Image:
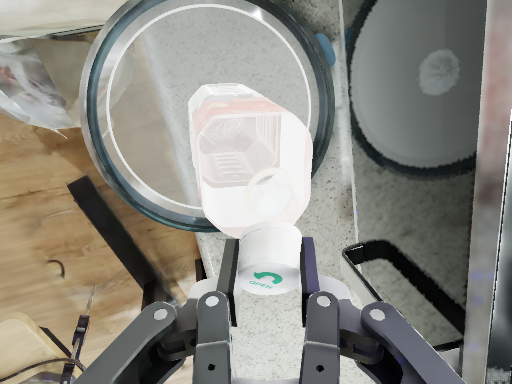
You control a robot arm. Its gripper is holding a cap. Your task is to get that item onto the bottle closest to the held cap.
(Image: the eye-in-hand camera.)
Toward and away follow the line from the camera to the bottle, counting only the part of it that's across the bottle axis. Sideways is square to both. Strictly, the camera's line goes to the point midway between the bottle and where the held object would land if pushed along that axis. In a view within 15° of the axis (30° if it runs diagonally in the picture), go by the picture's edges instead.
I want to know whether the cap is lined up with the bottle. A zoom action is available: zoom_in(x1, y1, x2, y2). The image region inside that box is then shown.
zoom_in(170, 150, 350, 330)
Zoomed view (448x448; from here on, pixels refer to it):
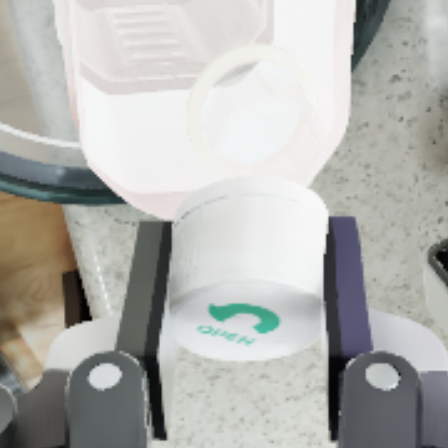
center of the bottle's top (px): (271, 149)
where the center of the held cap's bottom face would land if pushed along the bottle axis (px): (233, 185)

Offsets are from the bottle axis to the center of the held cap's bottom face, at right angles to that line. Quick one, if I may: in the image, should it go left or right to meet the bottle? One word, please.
right
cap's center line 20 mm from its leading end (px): (250, 311)

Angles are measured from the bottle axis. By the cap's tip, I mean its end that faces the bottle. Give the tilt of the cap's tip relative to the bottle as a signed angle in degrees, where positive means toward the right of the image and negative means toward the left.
+21.9°

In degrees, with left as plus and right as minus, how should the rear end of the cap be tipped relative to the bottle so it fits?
-21.9°
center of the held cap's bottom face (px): (250, 222)
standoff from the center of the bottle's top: 1.67 cm

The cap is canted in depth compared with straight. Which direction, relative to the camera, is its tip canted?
Toward the camera

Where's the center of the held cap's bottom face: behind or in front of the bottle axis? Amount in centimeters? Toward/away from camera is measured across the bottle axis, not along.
behind, 0.33 cm
